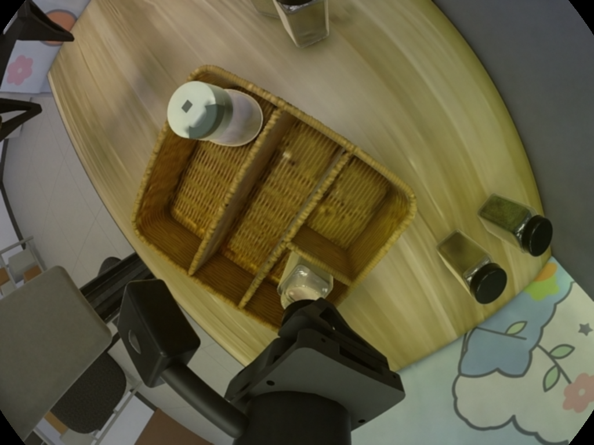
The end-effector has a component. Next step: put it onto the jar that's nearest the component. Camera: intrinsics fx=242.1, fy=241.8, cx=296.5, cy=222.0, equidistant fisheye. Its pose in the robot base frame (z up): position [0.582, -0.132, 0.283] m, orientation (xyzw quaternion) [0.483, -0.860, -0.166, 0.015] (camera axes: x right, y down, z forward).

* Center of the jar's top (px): (301, 302)
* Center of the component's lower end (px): (307, 318)
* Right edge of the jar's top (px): (322, 305)
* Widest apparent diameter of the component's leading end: 51 px
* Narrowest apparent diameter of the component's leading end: 38 px
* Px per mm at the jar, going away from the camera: 0.9
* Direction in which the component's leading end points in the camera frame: [0.07, -0.31, 0.95]
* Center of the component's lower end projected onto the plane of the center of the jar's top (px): (309, 310)

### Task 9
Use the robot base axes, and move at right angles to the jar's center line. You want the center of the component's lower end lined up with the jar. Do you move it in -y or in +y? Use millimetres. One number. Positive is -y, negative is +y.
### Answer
-1

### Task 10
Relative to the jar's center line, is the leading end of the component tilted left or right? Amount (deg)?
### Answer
Left, 3.8 degrees

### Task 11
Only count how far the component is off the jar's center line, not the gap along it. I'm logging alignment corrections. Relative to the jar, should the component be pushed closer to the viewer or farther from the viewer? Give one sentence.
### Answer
It should be pushed closer to the viewer.

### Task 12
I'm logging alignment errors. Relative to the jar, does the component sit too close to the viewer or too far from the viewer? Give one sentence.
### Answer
It sits too far from the viewer.

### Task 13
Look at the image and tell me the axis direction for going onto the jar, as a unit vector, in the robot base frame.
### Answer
[0.00, 0.00, -1.00]

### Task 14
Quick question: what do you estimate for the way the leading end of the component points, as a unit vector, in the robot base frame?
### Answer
[0.04, 0.05, -1.00]

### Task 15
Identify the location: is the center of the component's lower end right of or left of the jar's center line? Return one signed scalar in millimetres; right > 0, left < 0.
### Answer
8

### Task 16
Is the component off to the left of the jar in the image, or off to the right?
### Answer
It's off to the right.
